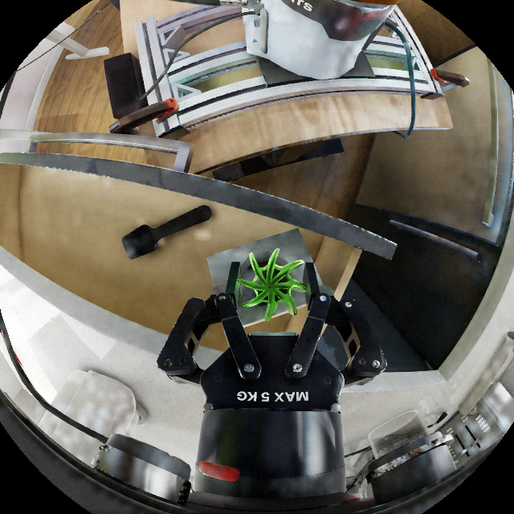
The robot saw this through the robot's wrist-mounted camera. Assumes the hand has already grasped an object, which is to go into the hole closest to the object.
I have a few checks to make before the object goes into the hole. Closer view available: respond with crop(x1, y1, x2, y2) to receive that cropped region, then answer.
crop(180, 230, 310, 360)
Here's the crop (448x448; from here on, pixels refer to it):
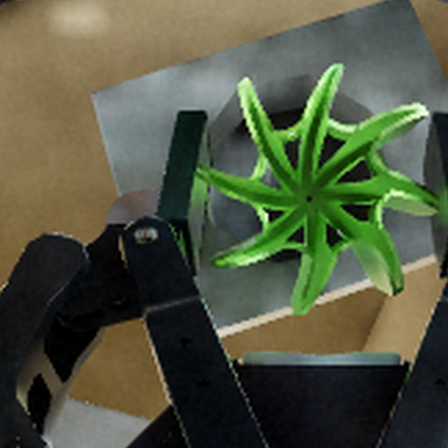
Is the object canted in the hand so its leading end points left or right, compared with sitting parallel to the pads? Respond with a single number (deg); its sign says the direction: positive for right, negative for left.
-2.7
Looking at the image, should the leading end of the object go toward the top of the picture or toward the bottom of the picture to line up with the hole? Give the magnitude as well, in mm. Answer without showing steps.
Up, 11.3 mm
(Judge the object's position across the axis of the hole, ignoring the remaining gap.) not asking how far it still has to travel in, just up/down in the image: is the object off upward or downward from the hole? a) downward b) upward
a
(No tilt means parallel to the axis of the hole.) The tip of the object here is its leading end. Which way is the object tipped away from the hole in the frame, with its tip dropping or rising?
rising
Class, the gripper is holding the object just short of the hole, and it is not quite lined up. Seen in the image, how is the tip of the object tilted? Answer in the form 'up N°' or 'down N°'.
up 8.9°
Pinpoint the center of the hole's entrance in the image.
(292, 165)
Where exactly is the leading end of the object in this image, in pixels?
(309, 199)
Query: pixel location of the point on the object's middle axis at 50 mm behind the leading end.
(321, 186)
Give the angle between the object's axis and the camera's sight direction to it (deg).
4.5°
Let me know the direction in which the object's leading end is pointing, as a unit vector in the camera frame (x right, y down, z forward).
[0.01, 0.20, 0.98]
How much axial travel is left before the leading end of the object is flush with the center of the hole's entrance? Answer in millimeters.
Can't tell exactly when looking along the axis: roughly 0 to 9 mm. A look from the side would settle it.
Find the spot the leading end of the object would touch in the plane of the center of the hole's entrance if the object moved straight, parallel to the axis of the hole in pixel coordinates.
(309, 201)
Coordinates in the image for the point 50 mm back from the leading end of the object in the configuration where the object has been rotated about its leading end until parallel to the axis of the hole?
(318, 153)
